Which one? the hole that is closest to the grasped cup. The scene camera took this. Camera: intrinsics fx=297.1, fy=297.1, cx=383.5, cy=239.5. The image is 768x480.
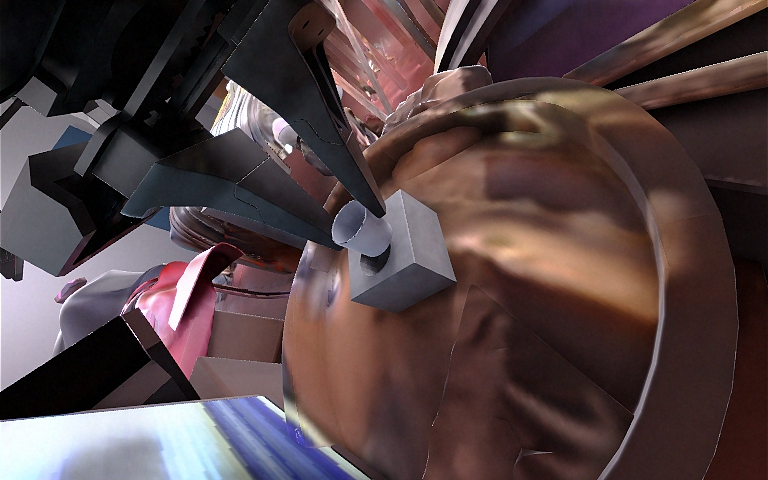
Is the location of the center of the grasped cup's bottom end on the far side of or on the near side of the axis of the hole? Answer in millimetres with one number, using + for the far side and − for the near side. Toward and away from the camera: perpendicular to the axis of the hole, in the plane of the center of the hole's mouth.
-4
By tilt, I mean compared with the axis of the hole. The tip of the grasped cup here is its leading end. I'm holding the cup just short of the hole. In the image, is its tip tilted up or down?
Down
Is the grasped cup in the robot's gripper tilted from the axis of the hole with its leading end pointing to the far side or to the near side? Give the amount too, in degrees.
3° to the far side
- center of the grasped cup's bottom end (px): (378, 239)
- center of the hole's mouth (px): (374, 254)
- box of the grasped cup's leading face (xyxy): [364, 222, 393, 257]
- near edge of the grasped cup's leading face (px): (390, 244)
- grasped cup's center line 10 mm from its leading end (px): (363, 230)
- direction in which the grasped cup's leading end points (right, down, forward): [0.65, 0.40, 0.65]
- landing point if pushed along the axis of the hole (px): (385, 243)
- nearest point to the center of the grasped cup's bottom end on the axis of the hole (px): (366, 250)
